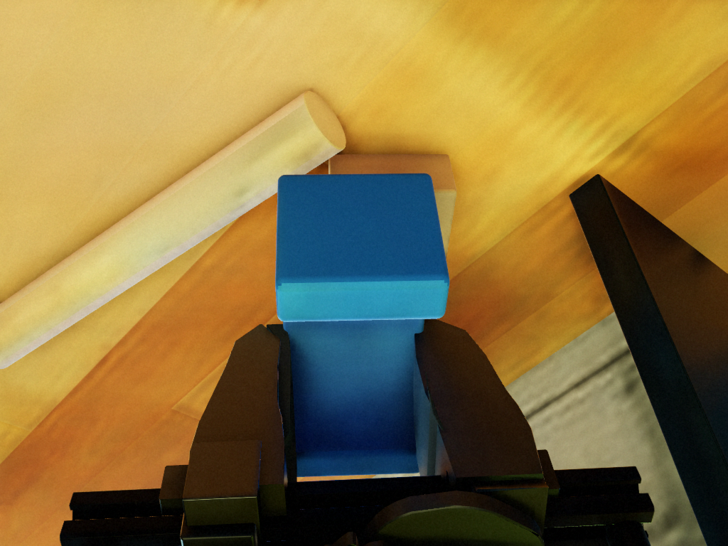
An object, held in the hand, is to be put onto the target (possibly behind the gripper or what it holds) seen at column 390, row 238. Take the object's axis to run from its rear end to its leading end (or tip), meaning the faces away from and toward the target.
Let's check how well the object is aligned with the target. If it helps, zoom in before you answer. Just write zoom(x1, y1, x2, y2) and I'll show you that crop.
zoom(190, 70, 580, 460)
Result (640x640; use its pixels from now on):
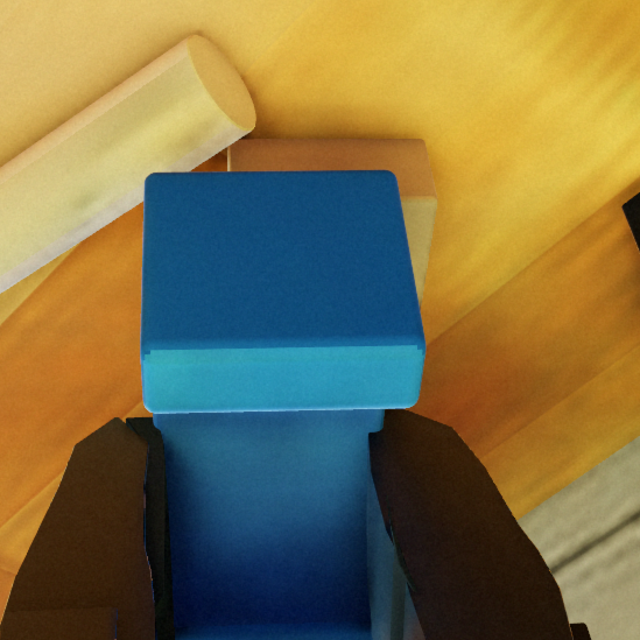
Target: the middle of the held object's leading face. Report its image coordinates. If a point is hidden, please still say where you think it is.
[265, 348]
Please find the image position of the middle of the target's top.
[328, 276]
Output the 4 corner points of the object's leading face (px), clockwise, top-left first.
[143, 165], [396, 163], [360, 489], [161, 494]
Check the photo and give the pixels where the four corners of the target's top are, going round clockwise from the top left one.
[229, 199], [438, 195], [417, 345], [229, 350]
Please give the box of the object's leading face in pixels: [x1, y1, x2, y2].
[143, 163, 396, 494]
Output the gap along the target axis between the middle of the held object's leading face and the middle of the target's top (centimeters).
2.38 cm
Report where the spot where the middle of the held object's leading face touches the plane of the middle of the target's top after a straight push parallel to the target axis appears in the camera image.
[256, 228]
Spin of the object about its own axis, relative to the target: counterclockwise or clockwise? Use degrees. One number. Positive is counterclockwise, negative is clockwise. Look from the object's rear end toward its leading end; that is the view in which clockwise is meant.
0
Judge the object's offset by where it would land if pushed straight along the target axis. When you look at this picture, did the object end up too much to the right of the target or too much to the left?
left
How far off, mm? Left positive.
9.7 mm
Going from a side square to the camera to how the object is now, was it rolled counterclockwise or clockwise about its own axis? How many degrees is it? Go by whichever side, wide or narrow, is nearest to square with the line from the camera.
clockwise, 4°
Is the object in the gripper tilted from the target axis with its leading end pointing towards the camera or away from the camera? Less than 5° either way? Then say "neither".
neither
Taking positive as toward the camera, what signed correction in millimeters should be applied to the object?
-10.6 mm
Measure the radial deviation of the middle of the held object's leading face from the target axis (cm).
1.44 cm
